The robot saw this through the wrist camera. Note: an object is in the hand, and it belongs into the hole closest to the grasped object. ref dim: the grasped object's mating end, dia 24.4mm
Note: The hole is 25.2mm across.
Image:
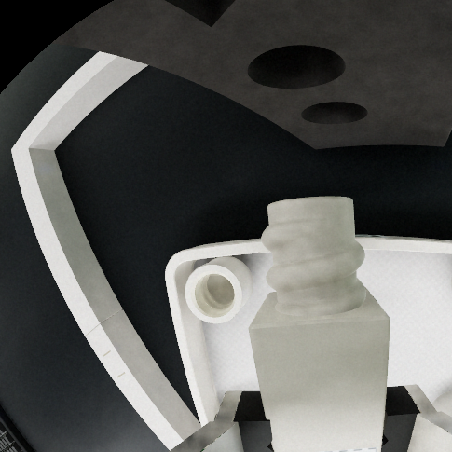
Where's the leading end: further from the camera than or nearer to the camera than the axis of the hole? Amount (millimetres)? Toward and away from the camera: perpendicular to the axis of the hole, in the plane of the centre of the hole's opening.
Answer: 5.1 mm nearer
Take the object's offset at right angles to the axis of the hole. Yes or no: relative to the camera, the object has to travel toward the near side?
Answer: No
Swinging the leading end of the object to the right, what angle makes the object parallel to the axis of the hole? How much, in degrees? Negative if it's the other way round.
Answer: +1
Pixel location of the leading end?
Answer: (310, 200)
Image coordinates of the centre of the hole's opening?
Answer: (296, 69)
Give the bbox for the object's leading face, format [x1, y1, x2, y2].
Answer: [267, 195, 352, 205]
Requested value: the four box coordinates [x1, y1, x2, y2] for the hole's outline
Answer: [247, 45, 345, 88]
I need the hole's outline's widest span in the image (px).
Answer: 98
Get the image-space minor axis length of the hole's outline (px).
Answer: 43
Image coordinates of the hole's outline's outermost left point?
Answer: (248, 74)
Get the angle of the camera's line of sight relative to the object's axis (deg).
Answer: 85
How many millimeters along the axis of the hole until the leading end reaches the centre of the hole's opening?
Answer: 39.7 mm
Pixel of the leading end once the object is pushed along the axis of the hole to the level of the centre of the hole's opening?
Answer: (301, 60)
